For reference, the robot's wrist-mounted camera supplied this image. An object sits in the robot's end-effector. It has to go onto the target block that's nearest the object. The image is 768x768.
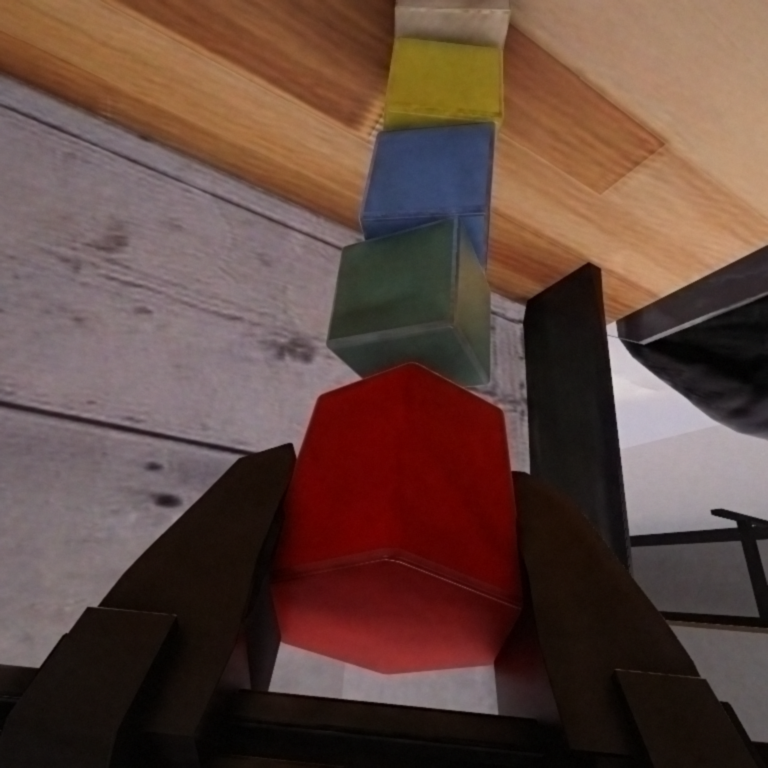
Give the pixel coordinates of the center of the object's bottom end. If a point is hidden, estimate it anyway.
(407, 437)
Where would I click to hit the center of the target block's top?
(411, 368)
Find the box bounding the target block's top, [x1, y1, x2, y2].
[322, 324, 492, 400]
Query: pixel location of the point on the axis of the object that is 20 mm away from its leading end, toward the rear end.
(402, 517)
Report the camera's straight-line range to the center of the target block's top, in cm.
10.5 cm
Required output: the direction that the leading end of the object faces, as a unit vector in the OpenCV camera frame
[0.08, -0.65, 0.76]
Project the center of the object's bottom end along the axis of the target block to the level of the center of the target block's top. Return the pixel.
(410, 372)
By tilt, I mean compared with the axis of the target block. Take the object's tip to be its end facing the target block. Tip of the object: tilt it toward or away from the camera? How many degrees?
Toward, 24°
